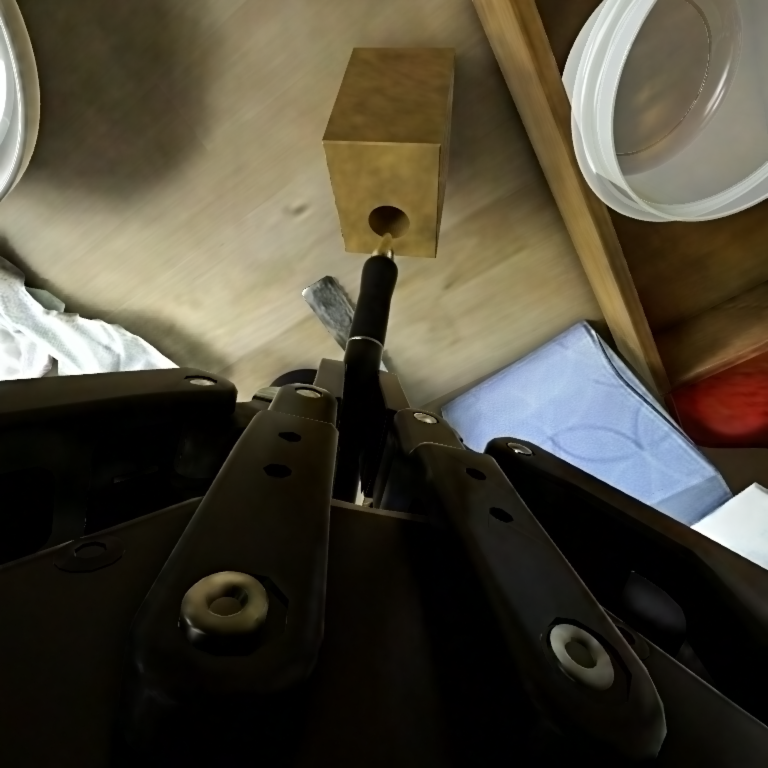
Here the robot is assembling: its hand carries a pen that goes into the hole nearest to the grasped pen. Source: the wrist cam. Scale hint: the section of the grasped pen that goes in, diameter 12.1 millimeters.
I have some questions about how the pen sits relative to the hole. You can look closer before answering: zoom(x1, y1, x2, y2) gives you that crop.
zoom(290, 120, 490, 320)
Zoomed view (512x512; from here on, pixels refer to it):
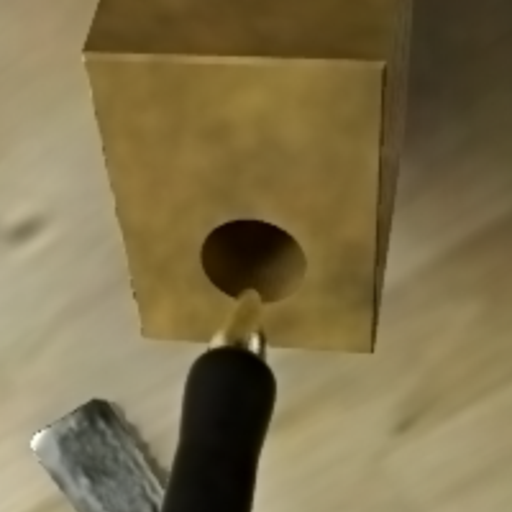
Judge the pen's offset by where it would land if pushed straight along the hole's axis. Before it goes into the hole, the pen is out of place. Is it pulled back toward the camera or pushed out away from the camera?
Pulled back
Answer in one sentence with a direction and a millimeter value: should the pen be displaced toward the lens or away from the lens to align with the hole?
It should be displaced 5 mm away from the lens.
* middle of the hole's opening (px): x=253, y=263
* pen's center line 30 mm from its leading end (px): x=214, y=470
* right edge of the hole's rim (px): x=306, y=275
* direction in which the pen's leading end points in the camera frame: [0.15, -0.89, 0.43]
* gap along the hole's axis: 11 mm
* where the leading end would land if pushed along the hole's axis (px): x=261, y=238
